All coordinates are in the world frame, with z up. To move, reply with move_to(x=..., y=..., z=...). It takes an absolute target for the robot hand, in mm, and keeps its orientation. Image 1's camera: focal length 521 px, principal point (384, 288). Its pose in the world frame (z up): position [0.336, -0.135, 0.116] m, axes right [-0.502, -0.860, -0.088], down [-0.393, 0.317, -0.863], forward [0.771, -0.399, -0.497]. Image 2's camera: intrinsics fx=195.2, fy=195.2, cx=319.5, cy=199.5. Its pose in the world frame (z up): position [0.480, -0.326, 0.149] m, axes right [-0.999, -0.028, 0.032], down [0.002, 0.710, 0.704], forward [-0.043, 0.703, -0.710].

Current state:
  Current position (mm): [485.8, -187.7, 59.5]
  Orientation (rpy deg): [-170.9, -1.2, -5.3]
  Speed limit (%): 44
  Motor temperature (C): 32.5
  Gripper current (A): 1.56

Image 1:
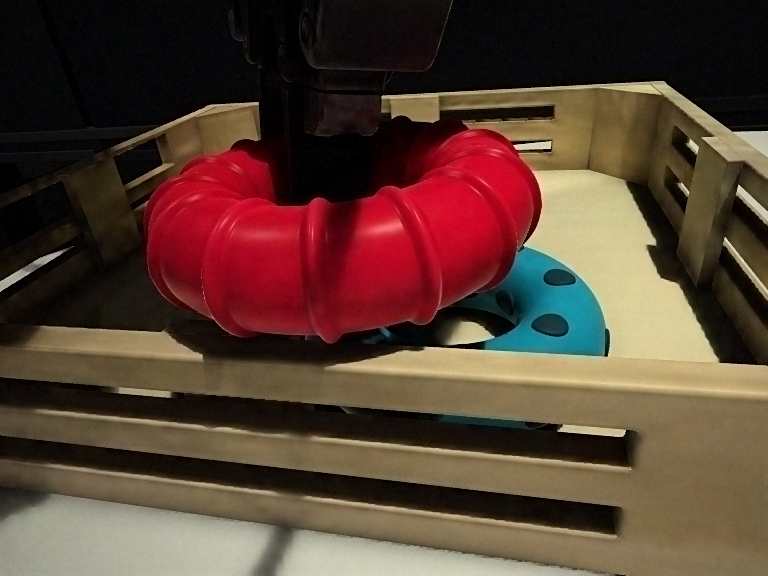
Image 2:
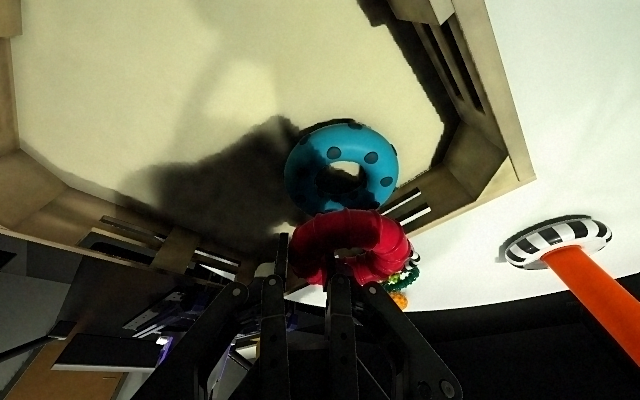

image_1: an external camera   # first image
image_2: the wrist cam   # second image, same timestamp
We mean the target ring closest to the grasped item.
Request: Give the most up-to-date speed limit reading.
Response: 44%
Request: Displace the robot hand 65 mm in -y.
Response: move_to(x=485.8, y=-252.7, z=59.5)
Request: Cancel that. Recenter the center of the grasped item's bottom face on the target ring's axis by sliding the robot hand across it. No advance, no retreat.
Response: move_to(x=489.2, y=-222.0, z=59.5)
